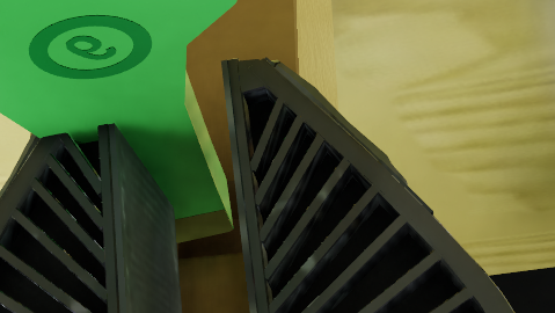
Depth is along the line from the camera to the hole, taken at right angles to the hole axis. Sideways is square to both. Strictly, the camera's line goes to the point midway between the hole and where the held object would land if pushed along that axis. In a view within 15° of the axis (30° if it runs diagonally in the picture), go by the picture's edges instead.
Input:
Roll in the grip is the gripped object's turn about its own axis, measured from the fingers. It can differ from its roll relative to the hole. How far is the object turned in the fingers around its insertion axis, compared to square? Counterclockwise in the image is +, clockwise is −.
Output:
2°
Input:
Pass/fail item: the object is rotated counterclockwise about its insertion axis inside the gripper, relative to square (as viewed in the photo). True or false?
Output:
True
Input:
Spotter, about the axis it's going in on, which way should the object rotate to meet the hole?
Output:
Clockwise
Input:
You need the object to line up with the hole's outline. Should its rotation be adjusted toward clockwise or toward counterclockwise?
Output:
It should be adjusted toward clockwise.
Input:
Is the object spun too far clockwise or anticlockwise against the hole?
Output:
anticlockwise
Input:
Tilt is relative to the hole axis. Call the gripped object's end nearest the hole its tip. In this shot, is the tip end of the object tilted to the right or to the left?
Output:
It's tilted to the left.
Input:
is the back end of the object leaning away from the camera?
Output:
no
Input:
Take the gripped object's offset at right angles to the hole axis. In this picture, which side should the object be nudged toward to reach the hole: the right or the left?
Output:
It should be nudged toward the right.
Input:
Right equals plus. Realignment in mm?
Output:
2 mm
